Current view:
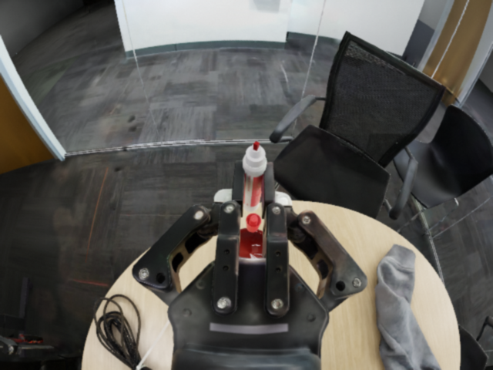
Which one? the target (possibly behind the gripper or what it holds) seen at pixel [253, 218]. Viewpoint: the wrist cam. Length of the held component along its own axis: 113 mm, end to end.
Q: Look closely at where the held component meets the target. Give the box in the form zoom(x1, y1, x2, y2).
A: zoom(210, 160, 310, 260)
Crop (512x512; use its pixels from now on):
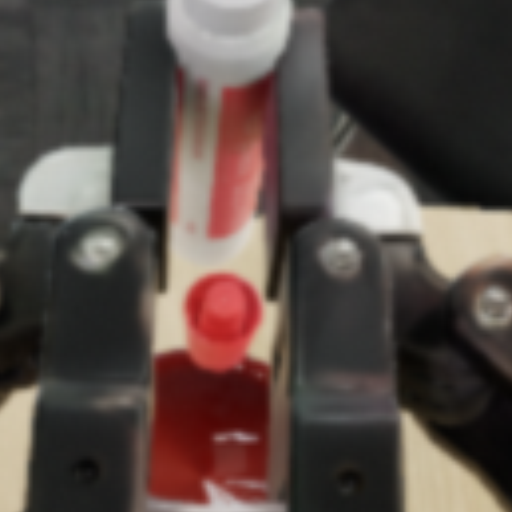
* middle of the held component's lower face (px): (206,224)

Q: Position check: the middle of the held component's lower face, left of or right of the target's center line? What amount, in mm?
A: left, 6.1 mm

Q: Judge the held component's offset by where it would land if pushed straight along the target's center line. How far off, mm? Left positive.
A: 6.1 mm
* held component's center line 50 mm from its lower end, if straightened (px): (222,82)
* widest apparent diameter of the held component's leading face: 89 px
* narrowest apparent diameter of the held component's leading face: 83 px
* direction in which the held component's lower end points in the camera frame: [-0.02, 0.41, 0.91]
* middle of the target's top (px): (225,298)
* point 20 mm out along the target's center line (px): (231,259)
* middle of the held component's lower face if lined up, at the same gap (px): (236,224)
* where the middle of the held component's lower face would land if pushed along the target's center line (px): (198,298)

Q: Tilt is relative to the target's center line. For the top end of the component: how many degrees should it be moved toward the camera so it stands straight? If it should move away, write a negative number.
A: -9°

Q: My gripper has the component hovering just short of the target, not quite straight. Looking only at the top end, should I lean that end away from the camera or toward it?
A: Away from the camera.
